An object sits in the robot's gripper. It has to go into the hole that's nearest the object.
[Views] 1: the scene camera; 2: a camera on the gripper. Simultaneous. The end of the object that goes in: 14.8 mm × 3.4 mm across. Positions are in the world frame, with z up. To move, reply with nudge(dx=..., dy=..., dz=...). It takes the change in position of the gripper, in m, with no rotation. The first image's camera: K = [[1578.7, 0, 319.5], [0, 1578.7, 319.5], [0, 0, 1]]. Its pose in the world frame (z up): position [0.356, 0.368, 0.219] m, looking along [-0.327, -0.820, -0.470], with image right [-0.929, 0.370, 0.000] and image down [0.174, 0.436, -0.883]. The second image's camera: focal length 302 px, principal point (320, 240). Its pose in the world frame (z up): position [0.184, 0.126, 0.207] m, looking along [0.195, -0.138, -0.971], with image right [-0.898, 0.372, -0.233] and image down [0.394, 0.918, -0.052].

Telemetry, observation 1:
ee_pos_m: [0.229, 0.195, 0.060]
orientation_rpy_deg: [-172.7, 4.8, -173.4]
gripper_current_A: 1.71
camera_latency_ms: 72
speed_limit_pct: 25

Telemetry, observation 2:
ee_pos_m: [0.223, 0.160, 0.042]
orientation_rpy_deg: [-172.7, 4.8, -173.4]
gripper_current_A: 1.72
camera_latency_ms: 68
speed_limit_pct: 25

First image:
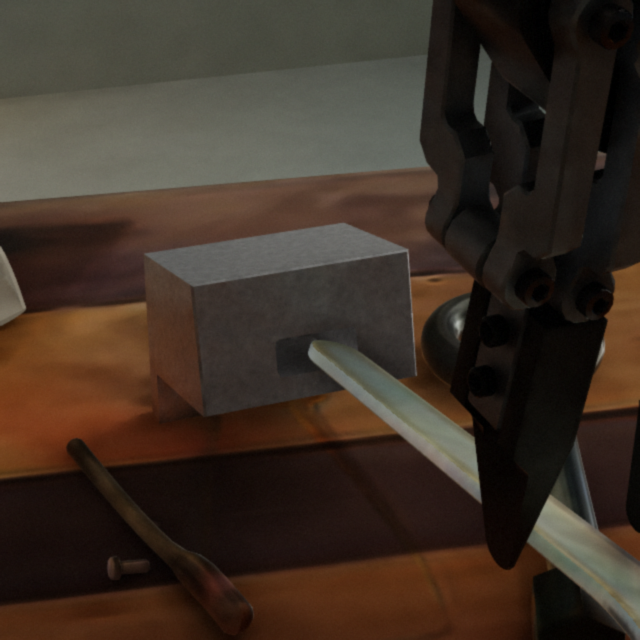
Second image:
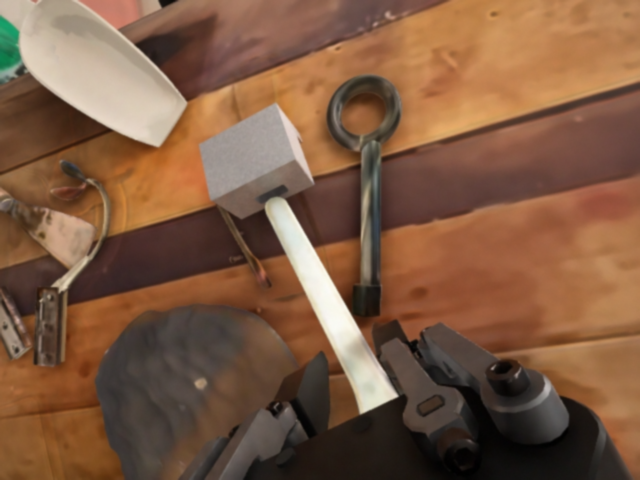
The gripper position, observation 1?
[0.229, 0.195, 0.060]
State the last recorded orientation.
[-172.7, 4.8, -173.4]
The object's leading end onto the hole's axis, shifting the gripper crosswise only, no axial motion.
nudge(dx=0.000, dy=0.001, dz=-0.002)
